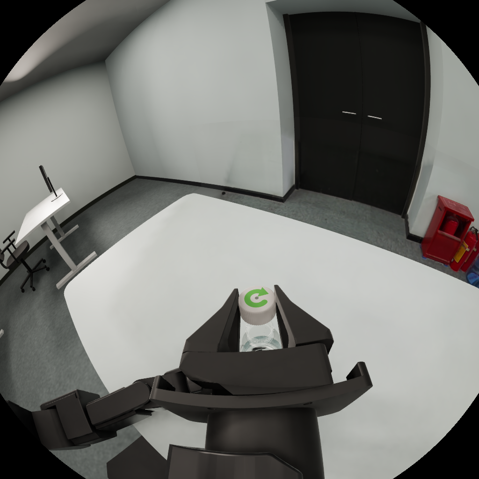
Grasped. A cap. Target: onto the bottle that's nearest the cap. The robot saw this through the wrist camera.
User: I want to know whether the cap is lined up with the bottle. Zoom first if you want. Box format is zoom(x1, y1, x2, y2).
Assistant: zoom(200, 270, 300, 370)
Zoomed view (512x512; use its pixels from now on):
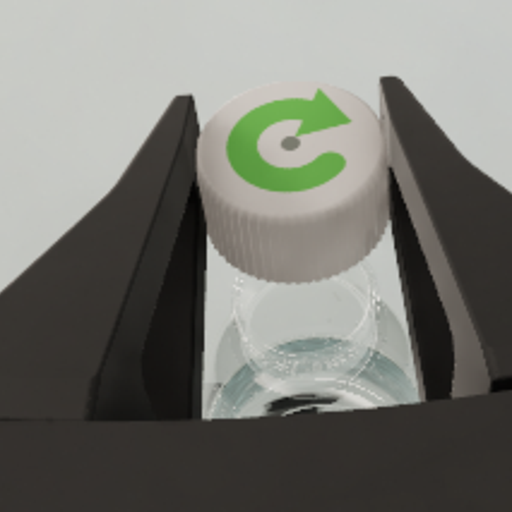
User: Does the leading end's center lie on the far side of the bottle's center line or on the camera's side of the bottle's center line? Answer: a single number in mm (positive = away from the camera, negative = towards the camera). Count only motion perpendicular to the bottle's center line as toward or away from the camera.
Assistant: 2.7
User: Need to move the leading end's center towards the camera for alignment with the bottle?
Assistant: Yes
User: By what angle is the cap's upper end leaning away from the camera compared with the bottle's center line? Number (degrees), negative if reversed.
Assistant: 10
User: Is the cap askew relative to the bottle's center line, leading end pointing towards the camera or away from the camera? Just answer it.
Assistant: Towards
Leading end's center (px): (297, 209)
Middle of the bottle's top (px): (304, 294)
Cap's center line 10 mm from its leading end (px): (293, 171)
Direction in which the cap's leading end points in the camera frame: [0.12, 0.86, 0.50]
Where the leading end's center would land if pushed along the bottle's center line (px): (304, 282)
